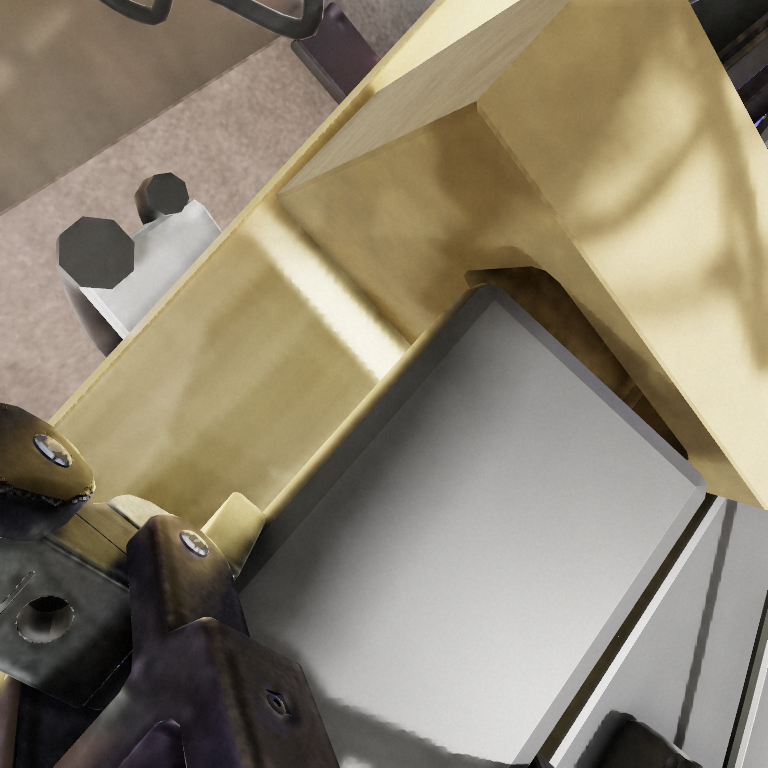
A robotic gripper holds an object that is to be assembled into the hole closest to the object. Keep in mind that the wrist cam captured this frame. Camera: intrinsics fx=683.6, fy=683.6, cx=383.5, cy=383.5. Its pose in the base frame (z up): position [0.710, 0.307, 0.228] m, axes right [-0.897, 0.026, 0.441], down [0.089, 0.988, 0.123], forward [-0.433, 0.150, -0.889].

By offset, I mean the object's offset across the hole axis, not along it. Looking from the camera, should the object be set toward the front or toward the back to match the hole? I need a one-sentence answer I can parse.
It should be set toward the back.
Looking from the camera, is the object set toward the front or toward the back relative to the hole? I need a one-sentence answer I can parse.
It is set toward the front.
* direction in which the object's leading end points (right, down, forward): [0.64, -0.72, 0.29]
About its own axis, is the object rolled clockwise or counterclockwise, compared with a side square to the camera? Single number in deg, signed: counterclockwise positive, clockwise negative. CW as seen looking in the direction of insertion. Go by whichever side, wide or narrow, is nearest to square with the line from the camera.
-15
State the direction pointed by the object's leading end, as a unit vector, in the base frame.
[-0.76, -0.65, -0.06]
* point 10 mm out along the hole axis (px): (550, 397)
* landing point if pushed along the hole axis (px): (596, 355)
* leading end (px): (569, 390)
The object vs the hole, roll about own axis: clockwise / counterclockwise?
counterclockwise
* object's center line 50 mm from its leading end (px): (430, 568)
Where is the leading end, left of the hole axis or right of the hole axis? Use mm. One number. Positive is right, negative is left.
2
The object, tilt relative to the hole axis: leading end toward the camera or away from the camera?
away
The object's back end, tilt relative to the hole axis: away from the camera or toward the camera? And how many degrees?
toward, 4°
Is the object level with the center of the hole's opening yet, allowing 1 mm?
no
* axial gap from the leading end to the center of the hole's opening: 11 mm
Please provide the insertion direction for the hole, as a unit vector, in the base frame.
[-0.73, -0.69, 0.00]
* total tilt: 4°
